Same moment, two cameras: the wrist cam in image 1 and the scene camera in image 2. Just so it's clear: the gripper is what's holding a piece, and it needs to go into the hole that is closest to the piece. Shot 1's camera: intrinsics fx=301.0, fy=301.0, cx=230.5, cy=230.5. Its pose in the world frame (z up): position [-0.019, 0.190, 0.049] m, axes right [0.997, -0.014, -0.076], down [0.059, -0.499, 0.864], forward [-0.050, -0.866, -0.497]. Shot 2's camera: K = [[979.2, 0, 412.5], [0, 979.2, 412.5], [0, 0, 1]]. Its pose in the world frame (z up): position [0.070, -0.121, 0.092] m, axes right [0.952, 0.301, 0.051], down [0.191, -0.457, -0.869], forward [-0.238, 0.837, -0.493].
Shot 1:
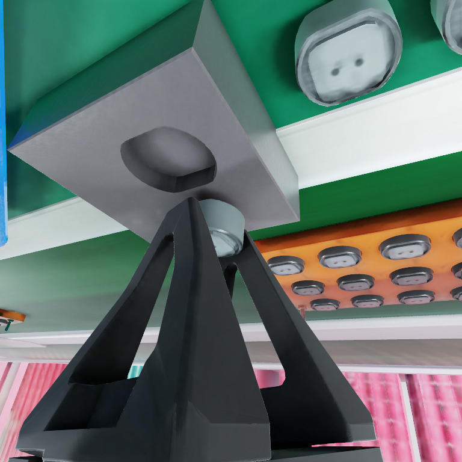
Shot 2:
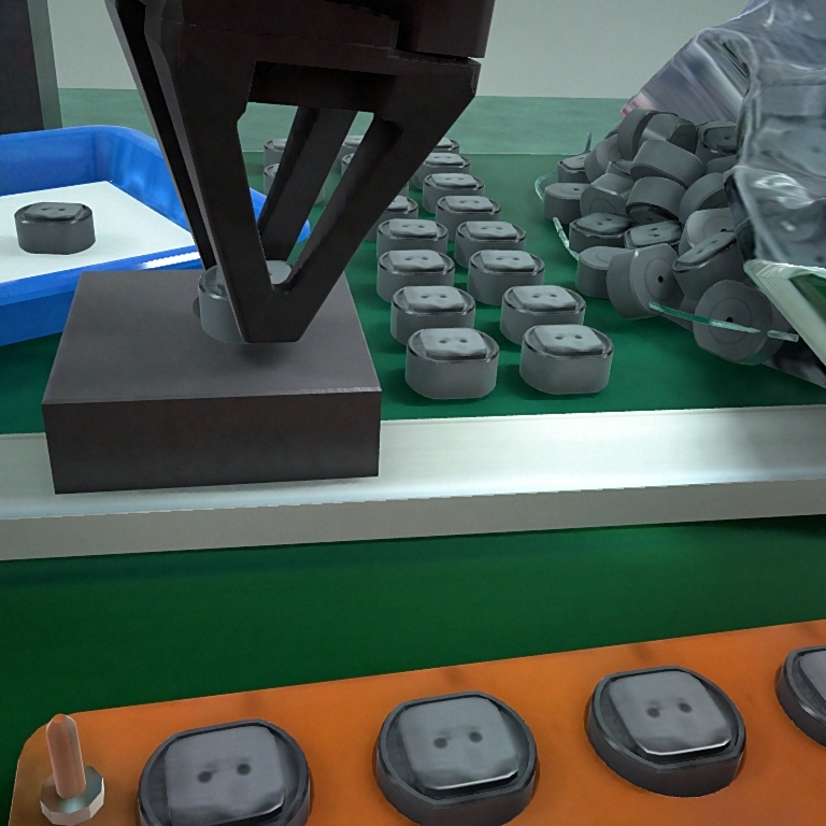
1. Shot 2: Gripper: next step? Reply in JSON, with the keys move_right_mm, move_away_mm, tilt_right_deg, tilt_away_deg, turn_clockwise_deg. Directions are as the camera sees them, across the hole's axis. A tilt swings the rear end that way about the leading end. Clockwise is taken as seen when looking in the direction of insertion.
{"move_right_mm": -1.4, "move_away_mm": 26.4, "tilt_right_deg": 1, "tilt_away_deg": 1, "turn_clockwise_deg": 0}
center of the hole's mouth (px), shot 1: [169, 164]
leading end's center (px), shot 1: [210, 216]
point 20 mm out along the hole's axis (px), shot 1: [158, 212]
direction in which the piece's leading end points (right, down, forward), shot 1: [0.09, -0.87, 0.48]
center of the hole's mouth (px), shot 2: [250, 305]
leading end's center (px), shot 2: [256, 324]
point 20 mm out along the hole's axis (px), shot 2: [248, 237]
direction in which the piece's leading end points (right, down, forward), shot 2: [-0.03, 0.86, 0.51]
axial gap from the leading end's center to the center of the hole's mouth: 6.0 mm
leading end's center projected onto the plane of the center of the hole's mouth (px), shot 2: [257, 345]
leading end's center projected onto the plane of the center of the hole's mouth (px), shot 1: [211, 204]
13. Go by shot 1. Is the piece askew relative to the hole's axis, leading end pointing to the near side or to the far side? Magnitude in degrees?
1 deg to the near side
